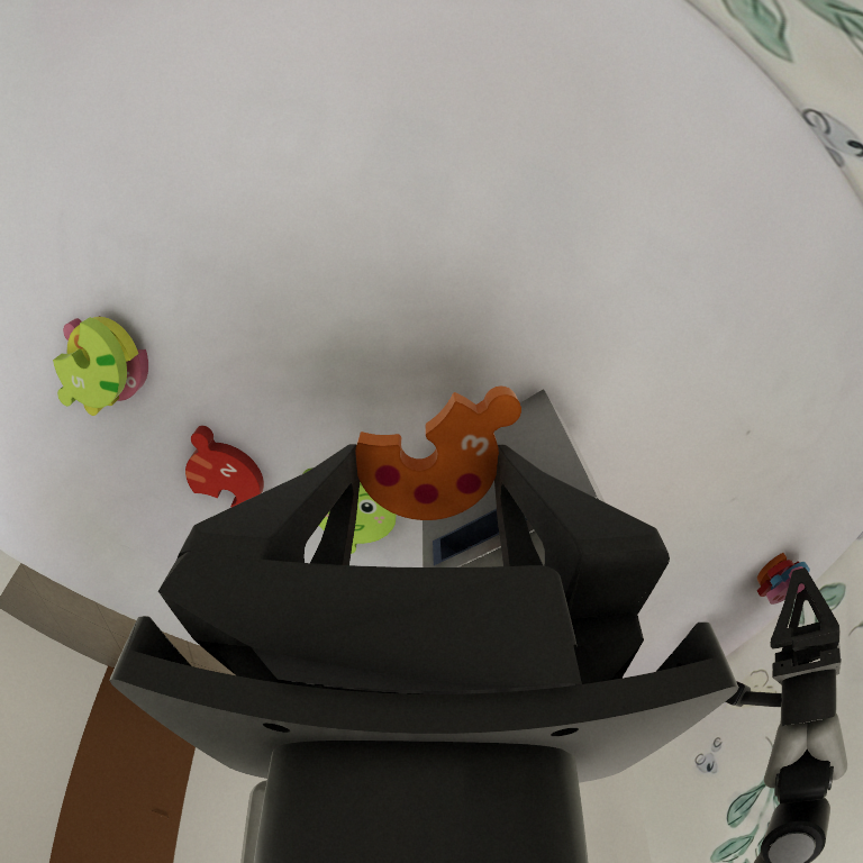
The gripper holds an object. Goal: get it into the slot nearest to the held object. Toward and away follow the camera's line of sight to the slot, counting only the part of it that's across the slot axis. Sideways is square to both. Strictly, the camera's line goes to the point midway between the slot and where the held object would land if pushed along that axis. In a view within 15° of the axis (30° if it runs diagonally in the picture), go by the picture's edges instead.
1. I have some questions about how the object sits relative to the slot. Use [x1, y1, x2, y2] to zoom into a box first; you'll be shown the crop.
[340, 350, 610, 620]
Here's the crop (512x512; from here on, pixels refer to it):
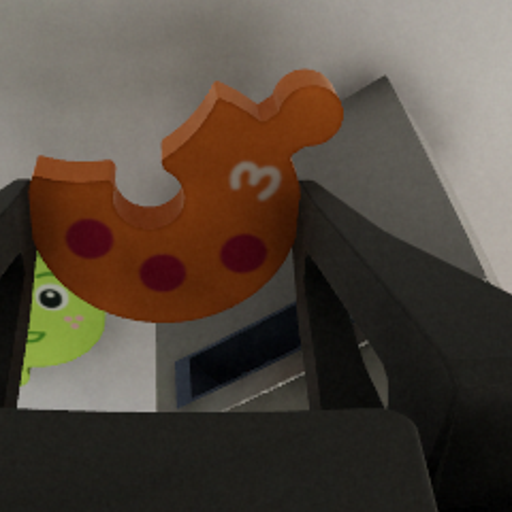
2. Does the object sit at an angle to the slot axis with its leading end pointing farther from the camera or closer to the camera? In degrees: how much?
Closer, 5 deg
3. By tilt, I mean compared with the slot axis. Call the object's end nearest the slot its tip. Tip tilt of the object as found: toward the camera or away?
As found, the tip is tilted 5° toward the camera.
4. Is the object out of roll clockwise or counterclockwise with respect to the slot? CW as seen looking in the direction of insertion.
Counterclockwise
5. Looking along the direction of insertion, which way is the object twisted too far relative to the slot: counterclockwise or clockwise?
counterclockwise
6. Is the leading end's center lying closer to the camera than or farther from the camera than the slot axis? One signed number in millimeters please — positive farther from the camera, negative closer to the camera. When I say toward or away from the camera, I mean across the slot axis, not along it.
-0.1
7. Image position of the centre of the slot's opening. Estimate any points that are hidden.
(279, 334)
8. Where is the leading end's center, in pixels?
(237, 291)
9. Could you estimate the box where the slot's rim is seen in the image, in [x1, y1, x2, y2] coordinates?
[189, 265, 381, 398]
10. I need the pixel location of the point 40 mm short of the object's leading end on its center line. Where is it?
(112, 143)
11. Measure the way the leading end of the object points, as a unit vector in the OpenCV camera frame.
[0.58, 0.72, 0.38]
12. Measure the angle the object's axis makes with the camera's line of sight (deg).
57 deg
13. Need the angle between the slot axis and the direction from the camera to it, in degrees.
48 deg
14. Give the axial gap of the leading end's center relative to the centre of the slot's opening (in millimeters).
16.1 mm
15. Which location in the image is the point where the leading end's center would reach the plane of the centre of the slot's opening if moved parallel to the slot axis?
(279, 335)
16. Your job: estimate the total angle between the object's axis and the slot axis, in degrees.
6 deg
